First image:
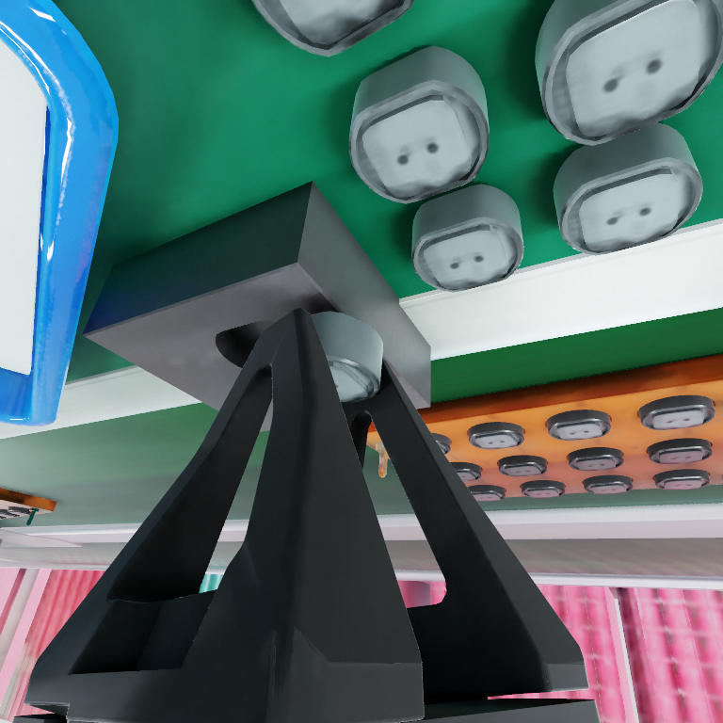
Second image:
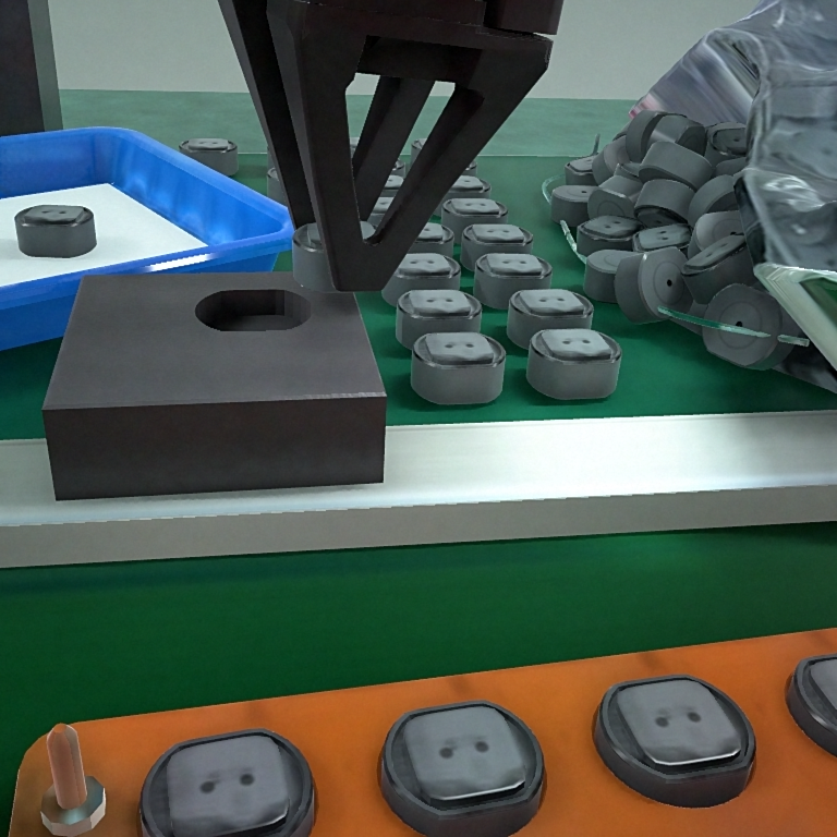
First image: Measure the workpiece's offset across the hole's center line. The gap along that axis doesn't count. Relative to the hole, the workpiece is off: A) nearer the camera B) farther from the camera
A
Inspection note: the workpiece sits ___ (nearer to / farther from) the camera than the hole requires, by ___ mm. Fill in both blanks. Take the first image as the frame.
Nearer to, 22 mm
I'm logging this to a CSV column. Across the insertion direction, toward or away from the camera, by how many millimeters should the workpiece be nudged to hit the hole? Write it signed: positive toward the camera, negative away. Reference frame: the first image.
-22
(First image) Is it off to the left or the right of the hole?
right
